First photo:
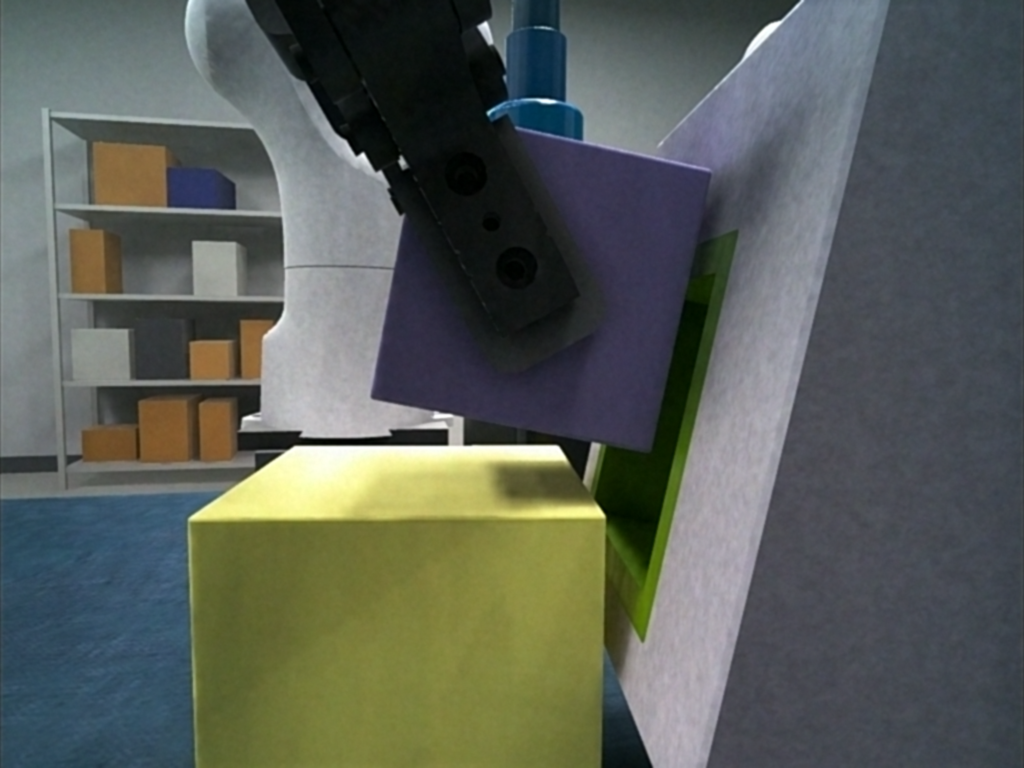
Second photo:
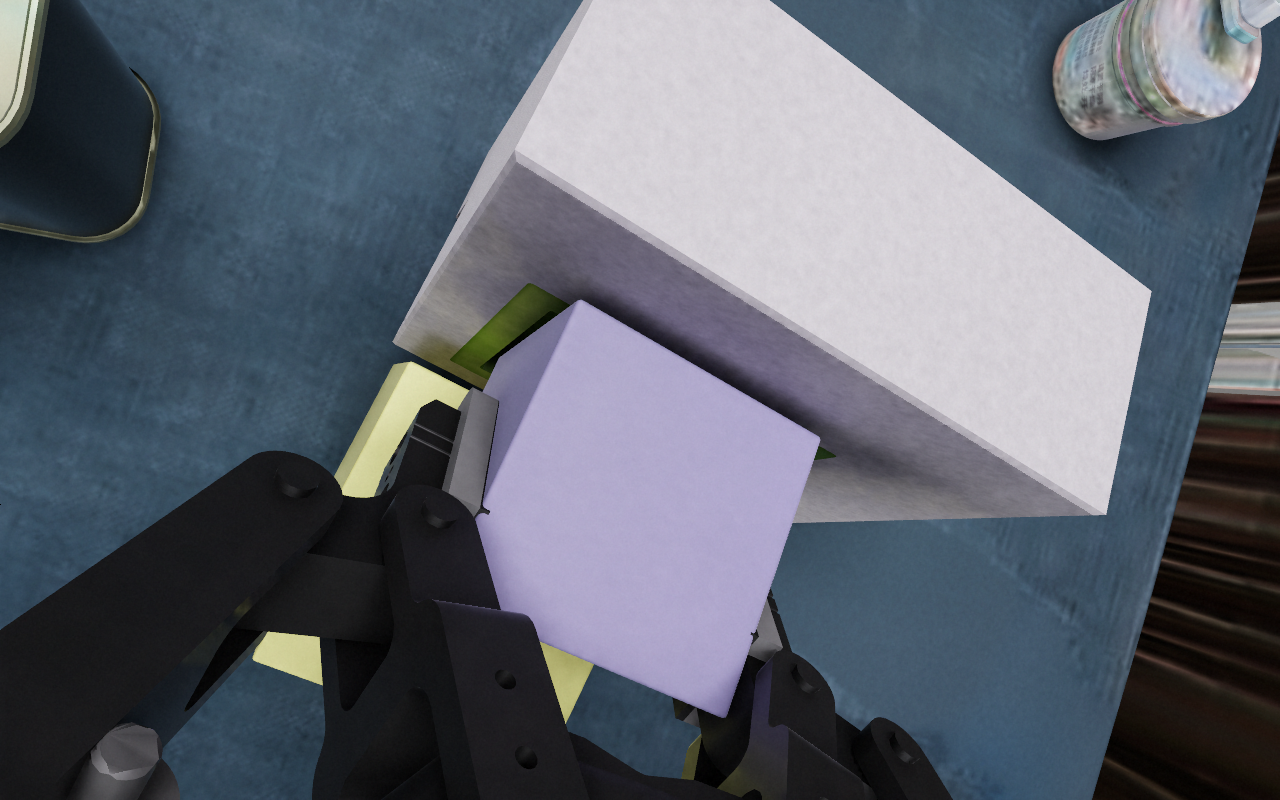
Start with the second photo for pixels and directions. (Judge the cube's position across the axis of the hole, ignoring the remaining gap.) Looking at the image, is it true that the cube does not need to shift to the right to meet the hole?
Yes
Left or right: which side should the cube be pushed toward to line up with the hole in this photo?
left
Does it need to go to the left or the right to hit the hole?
left
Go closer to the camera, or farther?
Farther.
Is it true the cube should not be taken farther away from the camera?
No
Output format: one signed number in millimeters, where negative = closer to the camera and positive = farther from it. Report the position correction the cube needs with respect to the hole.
20.2
